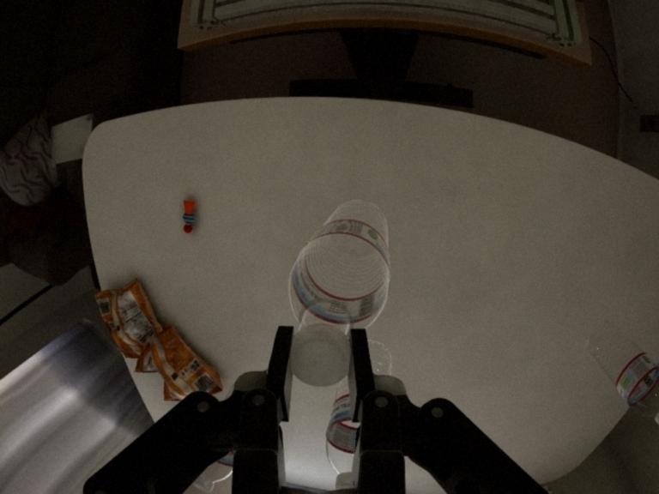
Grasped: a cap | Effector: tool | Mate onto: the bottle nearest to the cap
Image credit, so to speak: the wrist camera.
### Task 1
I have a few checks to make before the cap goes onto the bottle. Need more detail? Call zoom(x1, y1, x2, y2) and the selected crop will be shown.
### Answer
zoom(270, 280, 380, 390)
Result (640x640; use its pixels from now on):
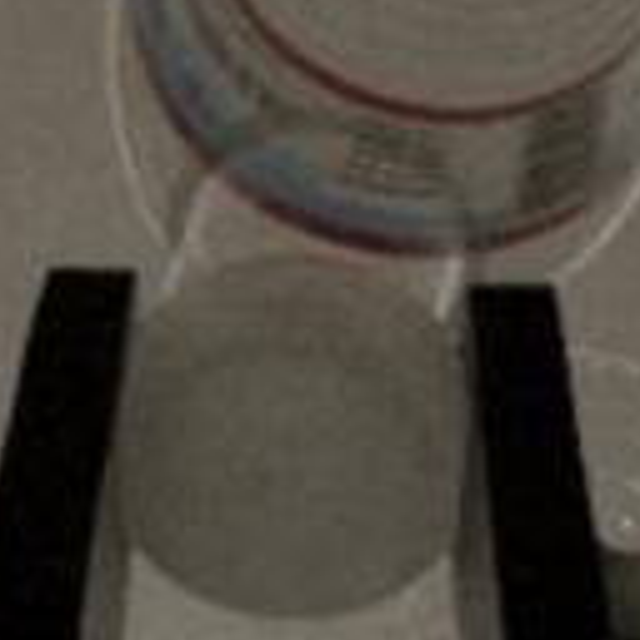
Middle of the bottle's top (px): (300, 320)
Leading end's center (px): (292, 412)
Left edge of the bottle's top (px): (165, 278)
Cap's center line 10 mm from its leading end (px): (292, 471)
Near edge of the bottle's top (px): (334, 210)
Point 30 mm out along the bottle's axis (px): (214, 577)
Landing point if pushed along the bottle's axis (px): (303, 378)
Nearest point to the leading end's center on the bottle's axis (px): (289, 353)

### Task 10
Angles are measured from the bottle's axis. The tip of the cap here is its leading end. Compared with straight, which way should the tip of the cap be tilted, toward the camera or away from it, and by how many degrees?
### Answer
Toward the camera, 15°

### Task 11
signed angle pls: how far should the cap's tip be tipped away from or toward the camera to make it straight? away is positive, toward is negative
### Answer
-15°

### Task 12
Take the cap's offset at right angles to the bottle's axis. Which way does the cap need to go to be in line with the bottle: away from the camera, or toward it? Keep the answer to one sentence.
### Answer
It needs to go toward the camera.

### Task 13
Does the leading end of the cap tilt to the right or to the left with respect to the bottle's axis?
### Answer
Left
